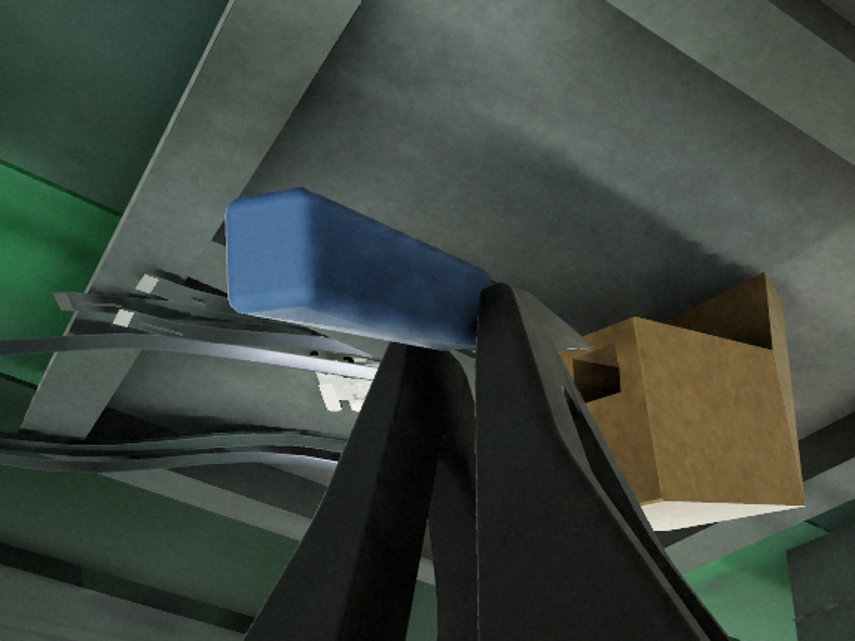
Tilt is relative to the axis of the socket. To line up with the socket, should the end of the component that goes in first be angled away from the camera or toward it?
toward

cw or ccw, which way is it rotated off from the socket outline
cw

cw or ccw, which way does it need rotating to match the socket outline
ccw

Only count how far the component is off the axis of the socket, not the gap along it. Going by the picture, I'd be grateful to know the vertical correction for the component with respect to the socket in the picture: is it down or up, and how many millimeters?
Down, 5 mm

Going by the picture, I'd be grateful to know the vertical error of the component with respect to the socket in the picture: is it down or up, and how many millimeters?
Up, 5 mm

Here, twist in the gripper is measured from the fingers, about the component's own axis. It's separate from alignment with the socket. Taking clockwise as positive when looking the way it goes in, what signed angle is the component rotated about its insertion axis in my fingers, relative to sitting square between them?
16°

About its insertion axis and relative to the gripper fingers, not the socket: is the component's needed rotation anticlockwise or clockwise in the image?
anticlockwise

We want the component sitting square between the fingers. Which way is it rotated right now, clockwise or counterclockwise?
Right now it's rotated clockwise, by 16°.

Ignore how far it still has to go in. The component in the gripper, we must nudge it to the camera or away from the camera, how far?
Away from the camera, 1 mm.

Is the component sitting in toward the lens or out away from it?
in
